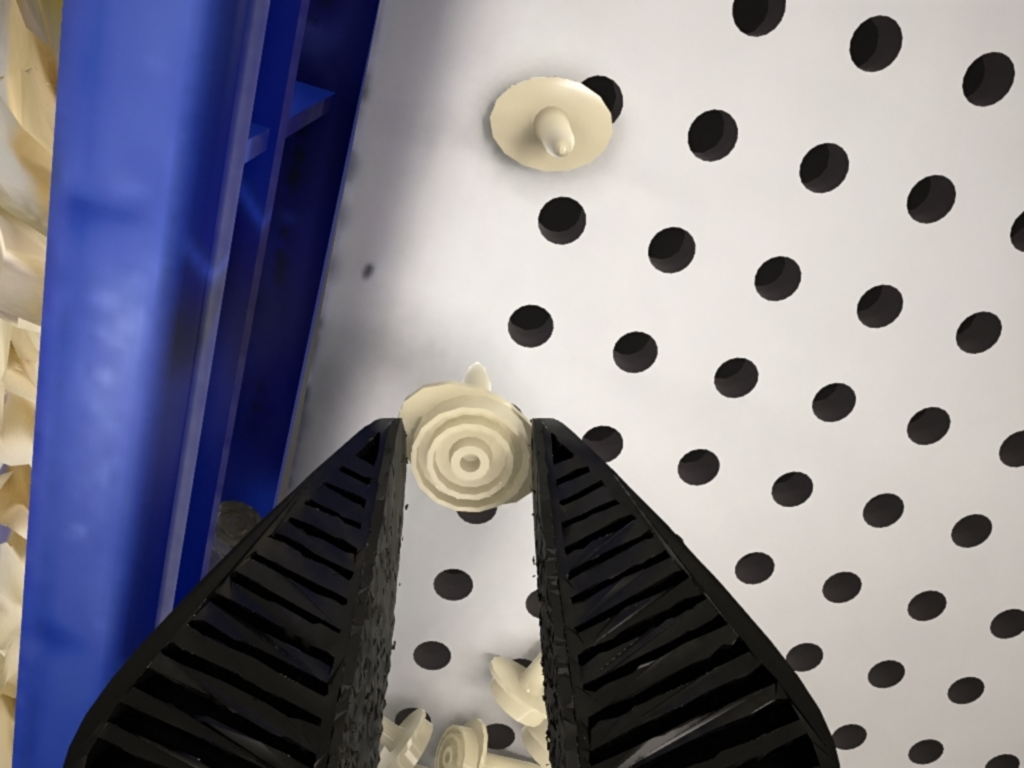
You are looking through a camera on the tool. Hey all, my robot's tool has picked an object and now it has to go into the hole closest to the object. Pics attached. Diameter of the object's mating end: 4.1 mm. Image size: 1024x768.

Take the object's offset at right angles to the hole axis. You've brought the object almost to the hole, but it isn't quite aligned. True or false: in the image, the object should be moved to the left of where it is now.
False
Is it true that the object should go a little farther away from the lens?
Yes
